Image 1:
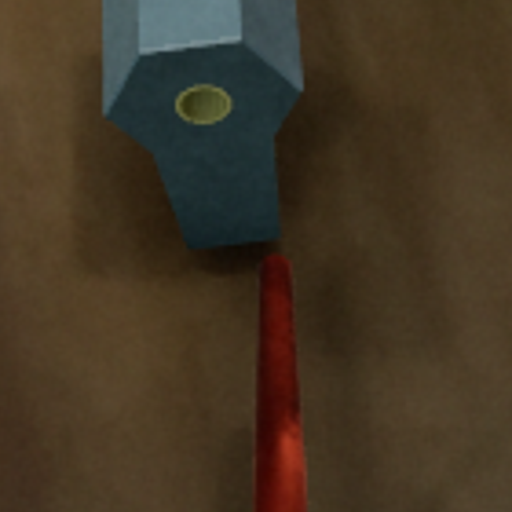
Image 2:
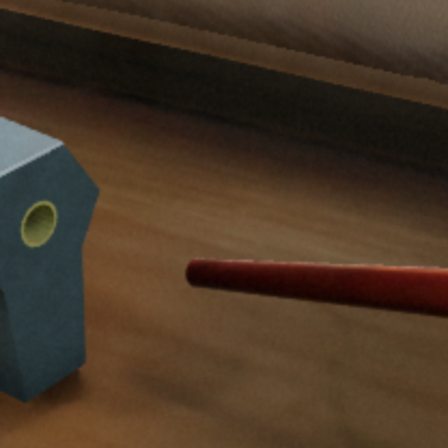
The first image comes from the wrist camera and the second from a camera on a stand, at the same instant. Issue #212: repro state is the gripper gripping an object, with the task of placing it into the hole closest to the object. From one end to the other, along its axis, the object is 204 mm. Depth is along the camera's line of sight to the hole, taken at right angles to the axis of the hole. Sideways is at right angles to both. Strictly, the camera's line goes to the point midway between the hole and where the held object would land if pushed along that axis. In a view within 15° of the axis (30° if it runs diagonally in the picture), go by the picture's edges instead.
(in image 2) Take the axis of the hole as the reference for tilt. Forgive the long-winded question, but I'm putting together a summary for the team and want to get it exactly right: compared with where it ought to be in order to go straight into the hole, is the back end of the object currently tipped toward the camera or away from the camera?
Toward
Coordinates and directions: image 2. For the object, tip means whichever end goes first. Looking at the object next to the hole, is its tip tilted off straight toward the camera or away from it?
Its tip is tilted off away from the camera.
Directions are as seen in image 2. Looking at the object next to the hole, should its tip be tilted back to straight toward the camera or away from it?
Its tip should be tilted back toward the camera.
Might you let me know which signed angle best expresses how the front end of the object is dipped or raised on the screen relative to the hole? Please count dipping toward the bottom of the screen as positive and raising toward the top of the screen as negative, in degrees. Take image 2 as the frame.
+12°
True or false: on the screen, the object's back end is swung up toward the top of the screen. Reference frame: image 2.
True
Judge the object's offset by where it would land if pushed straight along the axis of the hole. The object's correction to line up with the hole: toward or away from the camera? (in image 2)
Toward
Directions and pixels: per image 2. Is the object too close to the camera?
No.
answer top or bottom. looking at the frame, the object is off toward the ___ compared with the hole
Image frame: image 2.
top
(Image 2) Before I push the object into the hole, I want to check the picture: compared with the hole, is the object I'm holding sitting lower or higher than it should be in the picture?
higher
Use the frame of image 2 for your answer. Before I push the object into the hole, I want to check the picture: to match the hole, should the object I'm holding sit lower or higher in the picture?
lower
